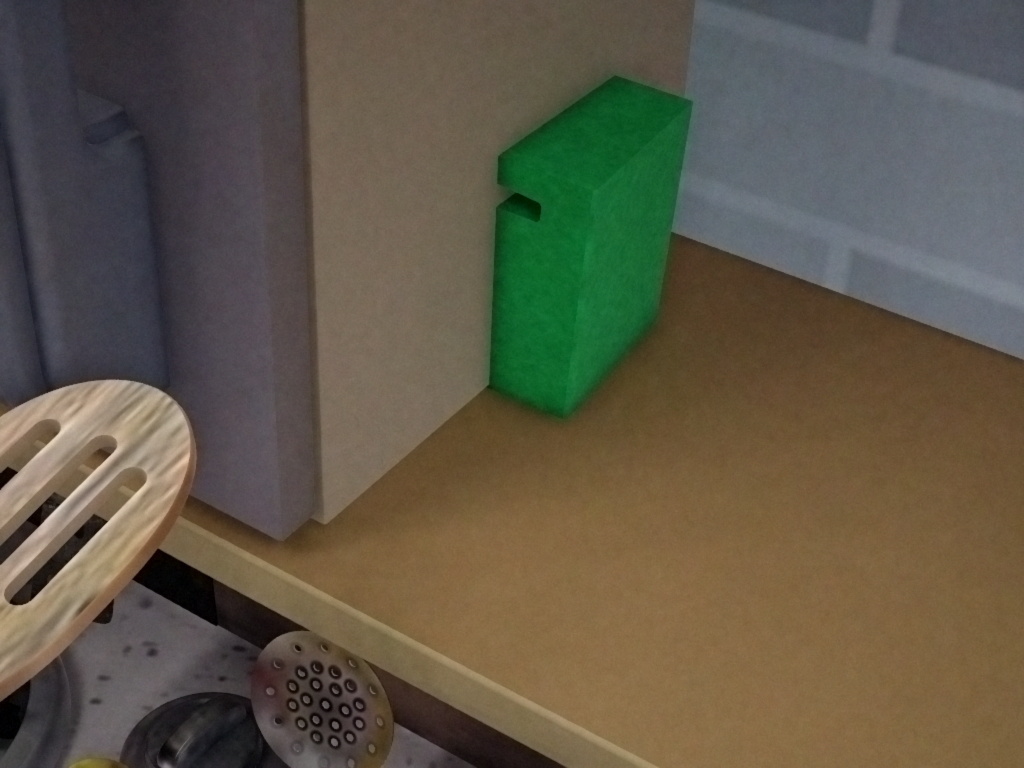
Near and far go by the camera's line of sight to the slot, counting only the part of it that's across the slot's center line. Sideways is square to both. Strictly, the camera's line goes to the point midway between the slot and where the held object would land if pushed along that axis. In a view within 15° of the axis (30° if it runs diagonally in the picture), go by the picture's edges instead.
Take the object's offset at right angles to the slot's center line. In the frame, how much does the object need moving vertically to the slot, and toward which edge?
2.6 mm, toward the bottom edge
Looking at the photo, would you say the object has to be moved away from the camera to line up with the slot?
Yes
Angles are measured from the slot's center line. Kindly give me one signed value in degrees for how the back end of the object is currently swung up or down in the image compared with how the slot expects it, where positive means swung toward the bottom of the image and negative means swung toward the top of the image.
+6°
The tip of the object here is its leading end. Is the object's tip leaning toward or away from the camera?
It's leaning toward the camera.
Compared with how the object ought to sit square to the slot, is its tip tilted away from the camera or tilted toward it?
Toward it
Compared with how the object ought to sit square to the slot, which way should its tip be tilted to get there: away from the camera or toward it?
Away from the camera
